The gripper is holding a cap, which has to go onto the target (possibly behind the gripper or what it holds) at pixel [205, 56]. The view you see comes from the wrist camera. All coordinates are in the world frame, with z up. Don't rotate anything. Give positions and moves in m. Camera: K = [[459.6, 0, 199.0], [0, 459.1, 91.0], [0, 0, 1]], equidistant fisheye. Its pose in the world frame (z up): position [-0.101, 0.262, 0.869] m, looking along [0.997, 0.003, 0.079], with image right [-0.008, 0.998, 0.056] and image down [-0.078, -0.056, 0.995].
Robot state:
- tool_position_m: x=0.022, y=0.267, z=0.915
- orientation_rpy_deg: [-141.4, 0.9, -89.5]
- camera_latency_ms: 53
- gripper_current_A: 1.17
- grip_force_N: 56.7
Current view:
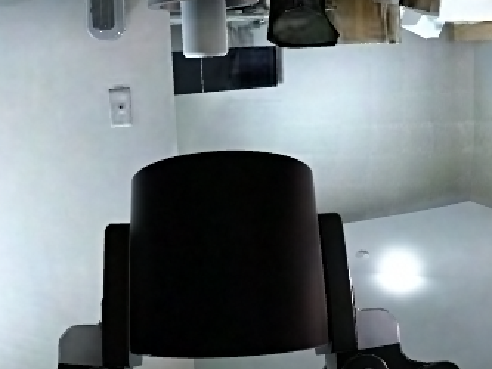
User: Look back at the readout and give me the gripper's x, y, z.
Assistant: x=0.022, y=0.267, z=0.915

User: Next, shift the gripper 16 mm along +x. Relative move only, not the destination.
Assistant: x=0.016, y=0.000, z=0.000
